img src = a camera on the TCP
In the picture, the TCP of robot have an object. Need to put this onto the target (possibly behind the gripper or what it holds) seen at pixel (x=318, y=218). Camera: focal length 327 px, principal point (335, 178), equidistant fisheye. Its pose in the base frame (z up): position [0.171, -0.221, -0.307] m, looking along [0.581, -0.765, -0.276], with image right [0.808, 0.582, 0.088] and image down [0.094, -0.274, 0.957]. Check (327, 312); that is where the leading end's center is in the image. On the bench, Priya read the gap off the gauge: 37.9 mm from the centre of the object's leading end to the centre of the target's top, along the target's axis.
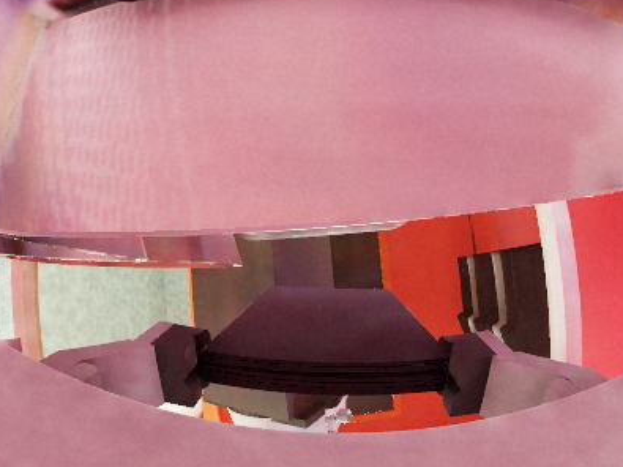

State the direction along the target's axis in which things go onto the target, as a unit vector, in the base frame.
[0.00, 0.00, -1.00]
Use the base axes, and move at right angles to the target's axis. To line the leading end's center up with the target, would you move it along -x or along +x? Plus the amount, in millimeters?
+x, 3.0 mm
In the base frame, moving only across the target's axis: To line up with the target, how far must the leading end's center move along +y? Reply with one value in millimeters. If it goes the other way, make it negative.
-5.7
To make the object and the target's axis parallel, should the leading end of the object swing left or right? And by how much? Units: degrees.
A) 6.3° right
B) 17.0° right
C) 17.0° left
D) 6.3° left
D
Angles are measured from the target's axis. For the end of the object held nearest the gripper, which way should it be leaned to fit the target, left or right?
right
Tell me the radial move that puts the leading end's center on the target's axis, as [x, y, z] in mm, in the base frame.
[3.0, -5.7, 0.0]
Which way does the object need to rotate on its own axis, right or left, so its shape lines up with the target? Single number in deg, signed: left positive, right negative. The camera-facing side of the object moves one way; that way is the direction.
-1.2
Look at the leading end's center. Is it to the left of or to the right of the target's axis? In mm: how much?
Right, 0.6 mm
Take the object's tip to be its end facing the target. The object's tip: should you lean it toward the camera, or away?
away
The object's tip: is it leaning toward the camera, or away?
toward
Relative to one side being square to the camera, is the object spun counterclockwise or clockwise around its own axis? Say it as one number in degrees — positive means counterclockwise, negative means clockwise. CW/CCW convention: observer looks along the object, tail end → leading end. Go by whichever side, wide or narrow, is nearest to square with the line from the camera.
1.2
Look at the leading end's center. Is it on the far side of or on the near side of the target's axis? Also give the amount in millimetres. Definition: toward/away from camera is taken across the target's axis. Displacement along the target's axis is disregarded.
Can't tell exactly from this view: somewhere between 10.0 mm to the near side and 7.0 mm to the far side. I'd look again from closer, or from another side.
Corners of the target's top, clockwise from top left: (103, 180), (518, 146), (399, 228), (246, 241)
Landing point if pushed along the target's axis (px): (319, 215)
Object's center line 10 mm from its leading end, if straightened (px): (330, 337)
